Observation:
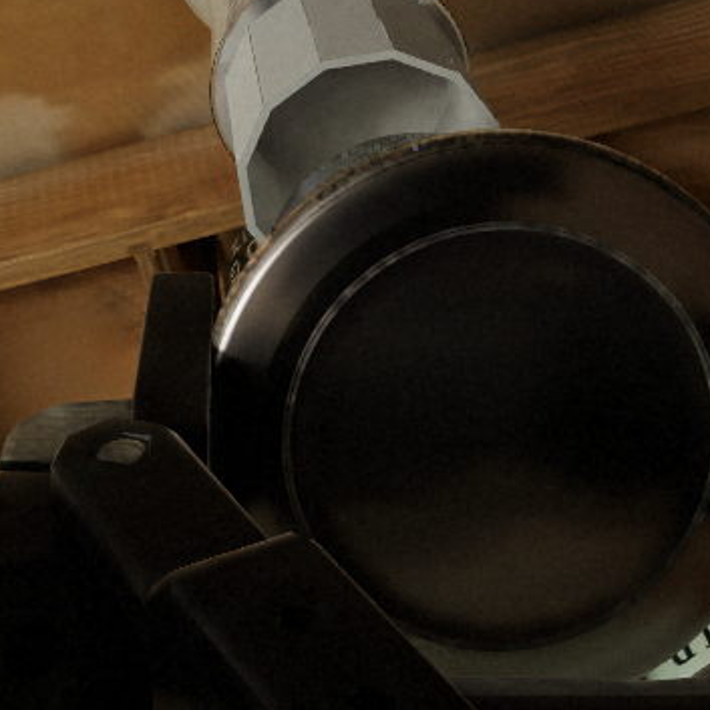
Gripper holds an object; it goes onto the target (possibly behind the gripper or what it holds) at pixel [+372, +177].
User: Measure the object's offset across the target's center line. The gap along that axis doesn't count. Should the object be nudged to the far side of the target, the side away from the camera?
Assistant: No

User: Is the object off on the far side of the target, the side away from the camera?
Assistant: Yes

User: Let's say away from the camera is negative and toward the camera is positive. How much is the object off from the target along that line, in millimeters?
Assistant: -14.6 mm

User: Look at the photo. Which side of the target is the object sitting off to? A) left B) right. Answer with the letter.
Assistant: B

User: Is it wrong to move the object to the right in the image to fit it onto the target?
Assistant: Yes

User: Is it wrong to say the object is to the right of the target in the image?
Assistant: No

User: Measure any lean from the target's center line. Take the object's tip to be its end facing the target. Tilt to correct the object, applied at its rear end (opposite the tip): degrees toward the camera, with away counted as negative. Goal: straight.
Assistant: -16.0°

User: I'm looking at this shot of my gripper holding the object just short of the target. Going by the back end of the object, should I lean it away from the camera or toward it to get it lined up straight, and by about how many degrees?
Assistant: Away from the camera, 16.0°

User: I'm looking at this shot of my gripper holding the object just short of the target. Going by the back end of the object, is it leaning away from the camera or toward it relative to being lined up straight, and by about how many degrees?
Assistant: Toward the camera, 16.0°
